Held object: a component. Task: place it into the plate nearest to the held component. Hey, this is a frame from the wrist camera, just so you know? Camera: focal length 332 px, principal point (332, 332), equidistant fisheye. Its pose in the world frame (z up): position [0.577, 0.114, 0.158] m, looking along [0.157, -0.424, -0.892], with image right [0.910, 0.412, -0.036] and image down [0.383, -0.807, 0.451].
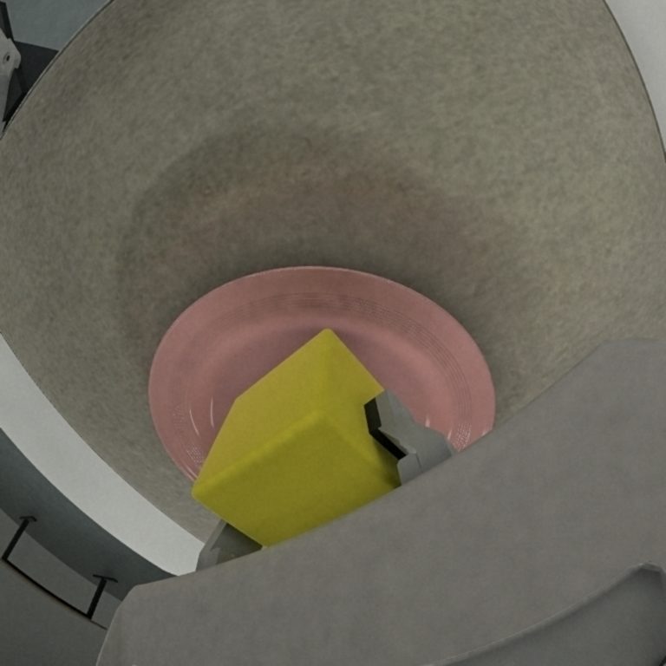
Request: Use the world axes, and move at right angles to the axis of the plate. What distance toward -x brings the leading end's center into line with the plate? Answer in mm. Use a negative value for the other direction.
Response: -10.7
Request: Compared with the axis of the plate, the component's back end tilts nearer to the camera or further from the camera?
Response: nearer
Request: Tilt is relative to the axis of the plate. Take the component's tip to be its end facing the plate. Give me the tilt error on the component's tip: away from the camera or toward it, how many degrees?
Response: Away from the camera, 6°
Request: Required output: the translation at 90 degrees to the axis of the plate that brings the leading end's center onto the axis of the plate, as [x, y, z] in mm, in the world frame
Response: [10.7, -32.4, 0.0]
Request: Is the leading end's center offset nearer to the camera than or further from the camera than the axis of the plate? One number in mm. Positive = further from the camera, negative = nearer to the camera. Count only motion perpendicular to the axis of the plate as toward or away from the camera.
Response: -34.1
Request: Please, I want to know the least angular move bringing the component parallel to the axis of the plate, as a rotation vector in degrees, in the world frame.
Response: [6, 2, 0]
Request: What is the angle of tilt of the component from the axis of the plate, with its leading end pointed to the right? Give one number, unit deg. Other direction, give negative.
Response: 0
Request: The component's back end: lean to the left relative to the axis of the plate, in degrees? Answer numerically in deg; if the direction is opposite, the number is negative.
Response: 0
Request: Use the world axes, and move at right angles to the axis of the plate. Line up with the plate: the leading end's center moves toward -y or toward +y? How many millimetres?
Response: -y, 32.4 mm
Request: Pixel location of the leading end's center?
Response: (321, 408)
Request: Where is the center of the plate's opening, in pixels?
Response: (317, 446)
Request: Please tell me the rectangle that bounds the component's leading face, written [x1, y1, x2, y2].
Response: [235, 325, 408, 471]
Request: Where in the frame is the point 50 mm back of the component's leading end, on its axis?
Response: (314, 487)
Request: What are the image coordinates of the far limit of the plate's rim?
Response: (309, 530)
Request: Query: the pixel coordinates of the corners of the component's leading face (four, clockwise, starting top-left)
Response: (235, 398), (328, 325), (408, 415), (317, 471)
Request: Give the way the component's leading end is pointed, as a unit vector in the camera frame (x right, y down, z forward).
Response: [0.02, -0.36, 0.93]
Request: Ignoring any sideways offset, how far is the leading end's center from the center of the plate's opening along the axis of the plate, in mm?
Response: 7.4 mm
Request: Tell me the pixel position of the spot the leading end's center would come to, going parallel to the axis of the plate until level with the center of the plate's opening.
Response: (322, 399)
